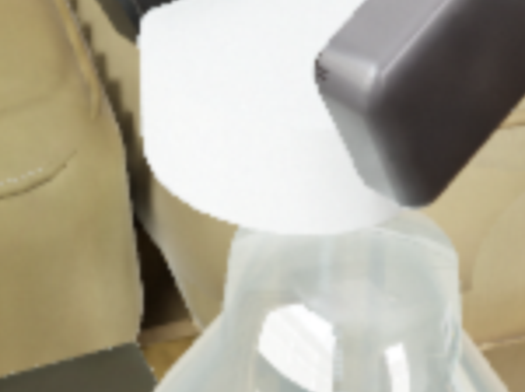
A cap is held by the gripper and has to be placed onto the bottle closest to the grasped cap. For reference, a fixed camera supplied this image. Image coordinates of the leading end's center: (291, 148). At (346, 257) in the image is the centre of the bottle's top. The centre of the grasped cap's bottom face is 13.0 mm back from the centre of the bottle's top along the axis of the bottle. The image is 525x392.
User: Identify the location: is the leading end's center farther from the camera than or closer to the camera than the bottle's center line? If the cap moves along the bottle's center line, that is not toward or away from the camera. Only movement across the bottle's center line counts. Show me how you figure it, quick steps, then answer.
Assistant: Leading end at (291, 148), bottle at (346, 257)
Gap along the axis ≈ 13.0 mm
Pushed straight on, it lands at (291, 245)
Its miss has a component of 9.2 px farther from the camera
Scale that way ≈ 5.78 px/mm
Offset = 9.2 / 5.78 = 1.6 mm
Answer: farther
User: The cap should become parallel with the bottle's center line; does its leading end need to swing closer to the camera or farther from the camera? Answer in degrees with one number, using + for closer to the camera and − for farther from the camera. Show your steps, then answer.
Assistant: If it were straight, the cap would be seen about 54° from end-on
It's seen about 56° from end-on
Its back end leans 56 - 54 = 2° farther from the camera, so its leading end points closer to the camera
Answer: -2
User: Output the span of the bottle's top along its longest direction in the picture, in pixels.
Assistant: 231
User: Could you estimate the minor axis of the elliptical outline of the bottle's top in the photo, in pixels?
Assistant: 146
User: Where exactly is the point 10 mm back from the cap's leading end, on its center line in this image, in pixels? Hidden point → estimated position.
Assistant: (295, 63)
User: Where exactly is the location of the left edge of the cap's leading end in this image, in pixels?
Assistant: (143, 134)
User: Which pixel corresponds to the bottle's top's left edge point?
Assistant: (228, 251)
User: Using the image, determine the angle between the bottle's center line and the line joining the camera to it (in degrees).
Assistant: 50
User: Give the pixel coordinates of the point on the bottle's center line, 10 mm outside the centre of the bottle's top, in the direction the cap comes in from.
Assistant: (349, 185)
